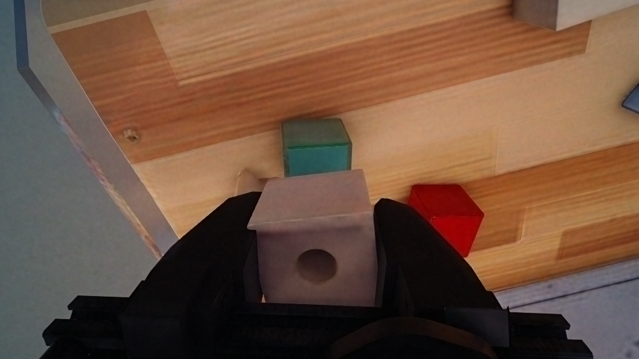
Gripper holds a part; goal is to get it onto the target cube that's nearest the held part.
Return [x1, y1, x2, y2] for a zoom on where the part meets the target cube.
[190, 10, 510, 330]
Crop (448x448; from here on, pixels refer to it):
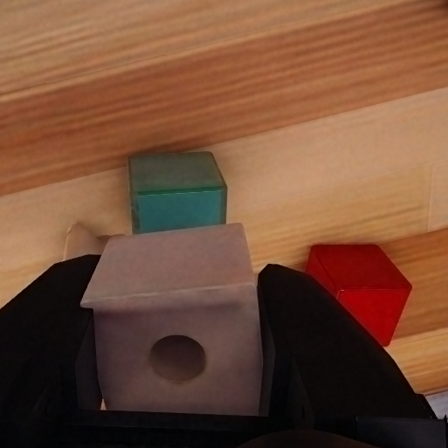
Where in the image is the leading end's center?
(183, 286)
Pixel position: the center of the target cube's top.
(180, 232)
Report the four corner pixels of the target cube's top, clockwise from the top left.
(130, 193), (228, 186), (224, 267), (136, 274)
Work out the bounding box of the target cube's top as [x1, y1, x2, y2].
[130, 186, 228, 274]
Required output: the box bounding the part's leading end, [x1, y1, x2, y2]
[107, 220, 253, 343]
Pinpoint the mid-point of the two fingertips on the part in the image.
(183, 301)
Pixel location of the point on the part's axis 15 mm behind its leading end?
(181, 321)
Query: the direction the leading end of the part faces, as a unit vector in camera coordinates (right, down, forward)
[0.04, -0.40, 0.92]
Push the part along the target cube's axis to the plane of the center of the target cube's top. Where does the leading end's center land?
(167, 206)
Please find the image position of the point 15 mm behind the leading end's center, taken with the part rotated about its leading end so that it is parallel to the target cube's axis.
(192, 330)
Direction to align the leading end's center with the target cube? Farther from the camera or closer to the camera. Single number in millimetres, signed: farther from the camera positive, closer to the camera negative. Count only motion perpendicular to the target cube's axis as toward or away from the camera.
9.9
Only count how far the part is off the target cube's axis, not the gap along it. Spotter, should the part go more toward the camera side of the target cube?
No
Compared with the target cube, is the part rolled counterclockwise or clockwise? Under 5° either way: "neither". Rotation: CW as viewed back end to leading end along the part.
Counterclockwise
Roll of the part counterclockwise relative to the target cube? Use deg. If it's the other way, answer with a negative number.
7
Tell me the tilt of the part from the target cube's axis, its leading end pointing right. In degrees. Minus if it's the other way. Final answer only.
7
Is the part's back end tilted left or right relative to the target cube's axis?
Left
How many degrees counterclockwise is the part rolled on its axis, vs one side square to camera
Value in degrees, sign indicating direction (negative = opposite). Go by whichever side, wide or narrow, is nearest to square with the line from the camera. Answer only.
11
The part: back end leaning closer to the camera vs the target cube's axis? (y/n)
Yes
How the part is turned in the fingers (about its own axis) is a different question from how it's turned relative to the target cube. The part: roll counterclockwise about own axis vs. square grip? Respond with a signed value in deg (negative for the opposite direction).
9
